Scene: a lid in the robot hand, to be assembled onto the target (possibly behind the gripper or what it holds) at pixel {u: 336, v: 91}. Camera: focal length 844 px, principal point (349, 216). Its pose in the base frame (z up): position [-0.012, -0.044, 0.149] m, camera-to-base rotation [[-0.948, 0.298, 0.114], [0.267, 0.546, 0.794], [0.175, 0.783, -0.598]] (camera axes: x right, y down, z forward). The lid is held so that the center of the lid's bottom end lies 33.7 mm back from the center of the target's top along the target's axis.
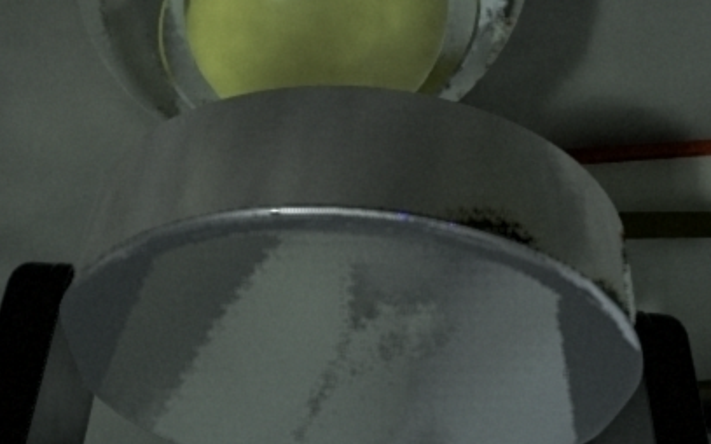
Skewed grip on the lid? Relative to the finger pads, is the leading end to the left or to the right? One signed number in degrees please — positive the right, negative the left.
+2.2

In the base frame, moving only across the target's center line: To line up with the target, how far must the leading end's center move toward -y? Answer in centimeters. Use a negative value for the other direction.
-0.3

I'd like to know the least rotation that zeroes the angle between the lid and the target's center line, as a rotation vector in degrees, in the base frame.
[-4, -14, 0]

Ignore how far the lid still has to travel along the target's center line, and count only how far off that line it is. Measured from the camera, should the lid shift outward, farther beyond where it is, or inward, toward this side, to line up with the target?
Outward

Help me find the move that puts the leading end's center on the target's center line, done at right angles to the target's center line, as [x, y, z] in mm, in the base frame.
[-2.6, 3.1, 0.0]

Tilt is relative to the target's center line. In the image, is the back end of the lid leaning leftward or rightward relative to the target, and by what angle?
Leftward, 14.2°

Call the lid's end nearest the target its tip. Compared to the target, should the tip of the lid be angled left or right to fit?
Left.

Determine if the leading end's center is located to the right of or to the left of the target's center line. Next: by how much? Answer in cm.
left, 0.3 cm

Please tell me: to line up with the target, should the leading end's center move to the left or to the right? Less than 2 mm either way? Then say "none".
right

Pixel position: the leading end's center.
(354, 274)

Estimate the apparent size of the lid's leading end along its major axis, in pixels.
535 px

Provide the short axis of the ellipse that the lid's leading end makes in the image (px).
301 px

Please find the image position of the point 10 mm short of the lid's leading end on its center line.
(348, 347)

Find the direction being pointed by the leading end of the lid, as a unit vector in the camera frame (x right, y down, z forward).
[0.07, -0.80, 0.60]

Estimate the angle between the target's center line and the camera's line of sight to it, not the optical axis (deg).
44.9 deg

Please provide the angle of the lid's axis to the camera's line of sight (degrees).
57.0 deg

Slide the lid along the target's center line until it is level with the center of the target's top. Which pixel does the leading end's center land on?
(313, 83)
